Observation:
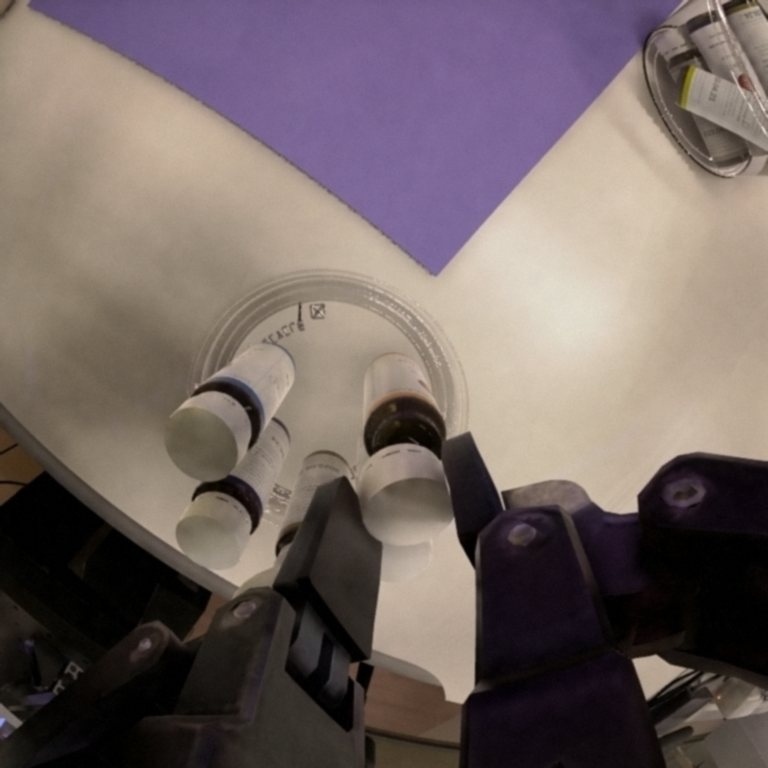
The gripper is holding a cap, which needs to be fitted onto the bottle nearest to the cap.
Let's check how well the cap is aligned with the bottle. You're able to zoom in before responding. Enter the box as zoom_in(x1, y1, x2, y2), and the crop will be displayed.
zoom_in(340, 400, 490, 550)
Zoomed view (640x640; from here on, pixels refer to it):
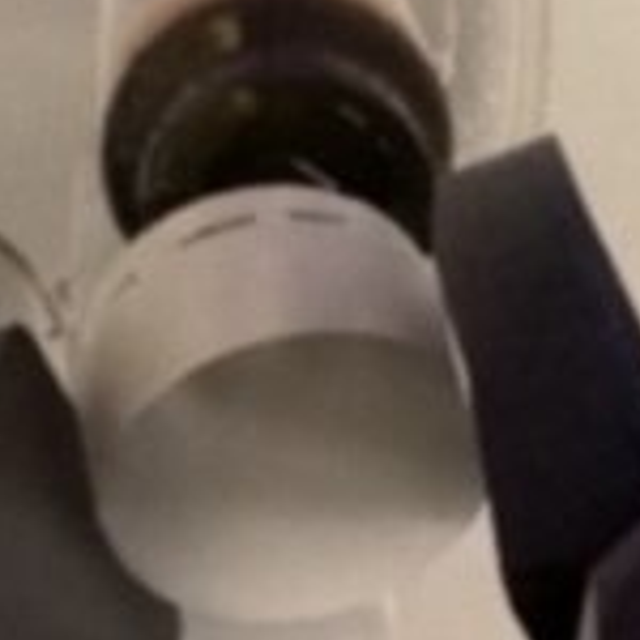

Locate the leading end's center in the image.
[260, 332]

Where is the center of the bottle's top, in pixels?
[291, 222]

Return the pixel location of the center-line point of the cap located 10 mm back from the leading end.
[291, 446]

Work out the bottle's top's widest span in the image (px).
297

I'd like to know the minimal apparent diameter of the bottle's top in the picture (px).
262

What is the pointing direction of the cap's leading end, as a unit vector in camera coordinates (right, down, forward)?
[-0.13, -0.42, 0.90]

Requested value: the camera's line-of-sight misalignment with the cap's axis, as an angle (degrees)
39

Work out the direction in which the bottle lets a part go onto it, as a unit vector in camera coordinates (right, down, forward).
[-0.04, -0.29, 0.96]

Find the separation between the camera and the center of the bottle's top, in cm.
10.4 cm

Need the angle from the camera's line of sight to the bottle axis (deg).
27

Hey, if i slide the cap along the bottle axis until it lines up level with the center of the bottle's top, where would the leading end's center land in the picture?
[251, 270]

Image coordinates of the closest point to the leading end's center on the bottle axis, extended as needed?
[304, 281]

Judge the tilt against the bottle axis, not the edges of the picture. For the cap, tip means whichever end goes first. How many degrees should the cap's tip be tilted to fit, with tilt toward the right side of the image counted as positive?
4°

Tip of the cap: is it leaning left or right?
Left.

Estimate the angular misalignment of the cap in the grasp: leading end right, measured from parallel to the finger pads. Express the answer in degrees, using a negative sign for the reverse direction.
-5

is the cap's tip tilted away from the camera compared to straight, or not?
no

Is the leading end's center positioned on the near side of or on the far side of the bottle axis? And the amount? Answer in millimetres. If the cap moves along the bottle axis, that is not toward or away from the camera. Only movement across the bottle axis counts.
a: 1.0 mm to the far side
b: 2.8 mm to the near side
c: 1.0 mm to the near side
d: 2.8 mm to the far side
d

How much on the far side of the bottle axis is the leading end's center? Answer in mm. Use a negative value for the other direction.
+2.8
